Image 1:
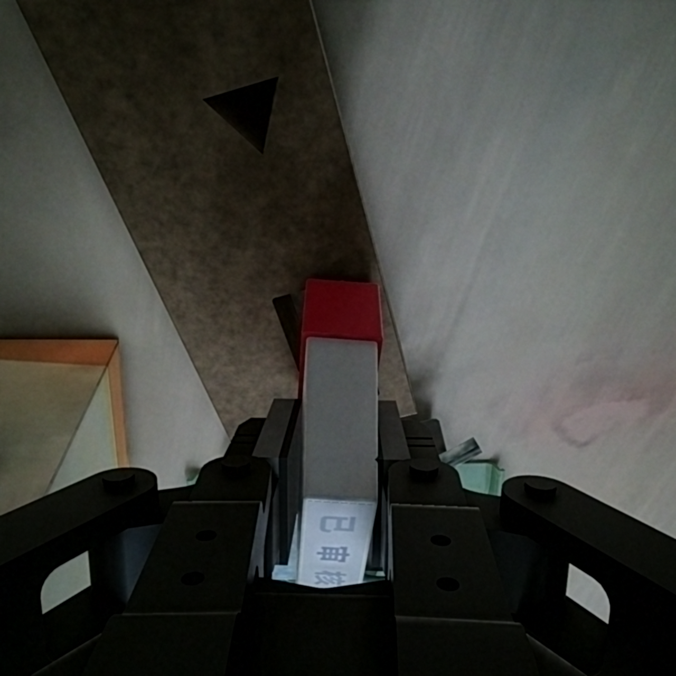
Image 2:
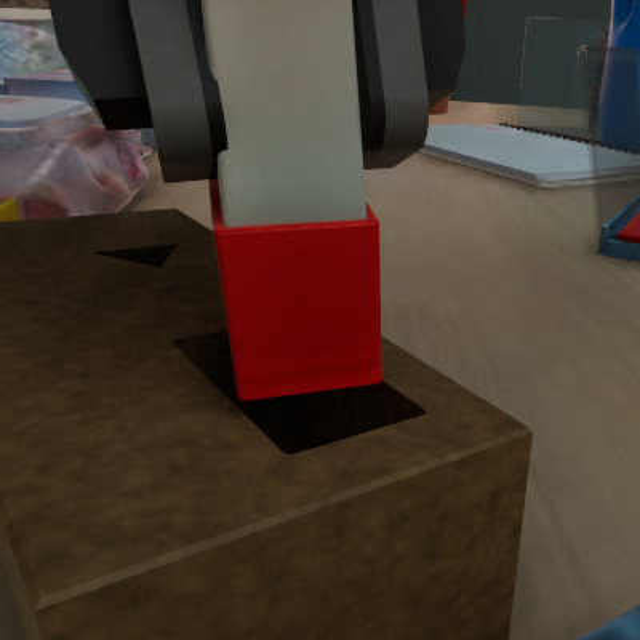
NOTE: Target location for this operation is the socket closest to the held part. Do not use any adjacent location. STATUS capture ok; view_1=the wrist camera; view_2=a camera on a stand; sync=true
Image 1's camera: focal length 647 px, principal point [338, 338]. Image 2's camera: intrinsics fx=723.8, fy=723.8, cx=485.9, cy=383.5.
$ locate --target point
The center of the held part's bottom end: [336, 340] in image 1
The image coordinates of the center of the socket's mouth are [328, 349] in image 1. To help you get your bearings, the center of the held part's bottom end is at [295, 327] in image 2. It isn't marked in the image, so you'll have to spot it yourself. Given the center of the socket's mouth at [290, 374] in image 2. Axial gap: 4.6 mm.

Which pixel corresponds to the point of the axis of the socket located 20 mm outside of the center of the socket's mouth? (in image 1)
[331, 394]
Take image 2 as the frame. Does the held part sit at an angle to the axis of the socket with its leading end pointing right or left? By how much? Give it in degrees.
2° right
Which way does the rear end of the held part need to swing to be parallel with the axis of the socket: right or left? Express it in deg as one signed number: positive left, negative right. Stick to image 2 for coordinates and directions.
-2
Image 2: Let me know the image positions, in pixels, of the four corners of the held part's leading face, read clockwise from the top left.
[225, 281], [336, 272], [383, 384], [238, 403]
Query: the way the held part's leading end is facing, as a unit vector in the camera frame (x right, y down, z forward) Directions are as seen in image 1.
[0.01, -0.62, 0.79]
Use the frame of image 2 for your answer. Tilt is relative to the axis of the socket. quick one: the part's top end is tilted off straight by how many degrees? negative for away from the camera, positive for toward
+5°
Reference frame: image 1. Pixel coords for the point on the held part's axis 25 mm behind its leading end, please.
[335, 405]
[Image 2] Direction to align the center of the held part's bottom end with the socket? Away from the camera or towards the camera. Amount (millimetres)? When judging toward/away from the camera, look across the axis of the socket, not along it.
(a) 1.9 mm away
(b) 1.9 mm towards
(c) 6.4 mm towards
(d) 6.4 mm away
c
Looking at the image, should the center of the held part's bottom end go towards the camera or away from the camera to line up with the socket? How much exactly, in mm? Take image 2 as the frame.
6.4 mm towards
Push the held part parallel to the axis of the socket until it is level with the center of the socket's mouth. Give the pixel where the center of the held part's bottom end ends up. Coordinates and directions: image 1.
[336, 330]
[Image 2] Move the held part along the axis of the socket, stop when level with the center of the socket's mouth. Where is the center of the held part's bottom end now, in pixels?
[296, 355]
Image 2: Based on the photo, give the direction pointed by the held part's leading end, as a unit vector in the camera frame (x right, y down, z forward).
[-0.06, 0.85, 0.52]
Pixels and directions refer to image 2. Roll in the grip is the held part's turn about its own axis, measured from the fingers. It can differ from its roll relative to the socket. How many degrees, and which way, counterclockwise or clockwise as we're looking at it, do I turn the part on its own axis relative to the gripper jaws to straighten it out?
4 degrees counterclockwise
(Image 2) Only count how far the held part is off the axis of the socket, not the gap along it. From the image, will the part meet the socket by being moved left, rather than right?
Yes
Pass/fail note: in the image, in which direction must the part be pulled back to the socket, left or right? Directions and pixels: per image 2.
Left
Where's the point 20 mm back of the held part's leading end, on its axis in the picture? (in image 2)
[283, 192]
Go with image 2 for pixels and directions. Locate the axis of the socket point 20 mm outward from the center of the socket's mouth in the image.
[284, 234]
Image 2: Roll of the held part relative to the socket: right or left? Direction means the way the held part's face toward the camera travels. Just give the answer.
Left
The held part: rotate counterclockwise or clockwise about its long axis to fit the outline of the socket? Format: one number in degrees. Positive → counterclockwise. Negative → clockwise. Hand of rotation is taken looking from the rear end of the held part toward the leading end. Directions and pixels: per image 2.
20
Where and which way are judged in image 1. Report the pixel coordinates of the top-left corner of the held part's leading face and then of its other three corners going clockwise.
[306, 277], [379, 283], [363, 394], [299, 389]
